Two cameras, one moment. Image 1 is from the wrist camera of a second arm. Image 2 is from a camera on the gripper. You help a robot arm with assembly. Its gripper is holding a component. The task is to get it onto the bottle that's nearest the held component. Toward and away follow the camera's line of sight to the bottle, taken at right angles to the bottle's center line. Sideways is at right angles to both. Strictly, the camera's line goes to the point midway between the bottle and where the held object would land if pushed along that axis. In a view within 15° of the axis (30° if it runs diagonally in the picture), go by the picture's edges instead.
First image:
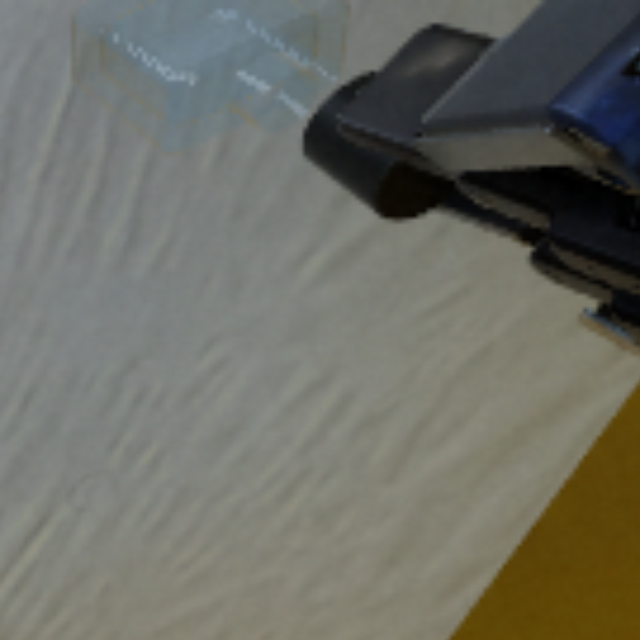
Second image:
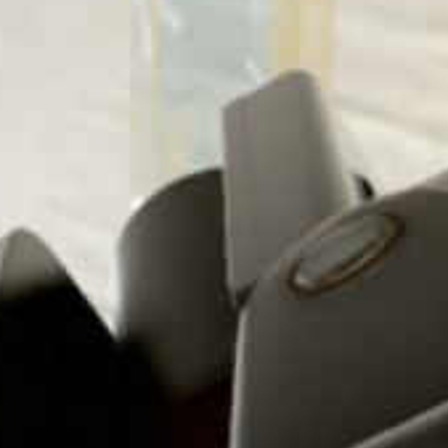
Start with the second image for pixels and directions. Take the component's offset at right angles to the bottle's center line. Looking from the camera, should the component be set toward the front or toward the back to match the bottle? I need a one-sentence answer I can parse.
It should be set toward the back.

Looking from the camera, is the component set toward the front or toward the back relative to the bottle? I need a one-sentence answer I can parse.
It is set toward the front.
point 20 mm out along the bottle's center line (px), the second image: (258, 309)
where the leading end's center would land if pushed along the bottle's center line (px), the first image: (304, 85)
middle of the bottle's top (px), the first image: (287, 102)
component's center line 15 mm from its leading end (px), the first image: (395, 148)

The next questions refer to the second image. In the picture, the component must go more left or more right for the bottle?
More right

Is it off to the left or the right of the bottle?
left
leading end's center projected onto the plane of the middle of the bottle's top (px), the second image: (217, 164)
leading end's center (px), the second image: (231, 273)
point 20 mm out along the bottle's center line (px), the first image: (337, 136)
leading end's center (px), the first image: (354, 118)
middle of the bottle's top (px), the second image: (240, 194)
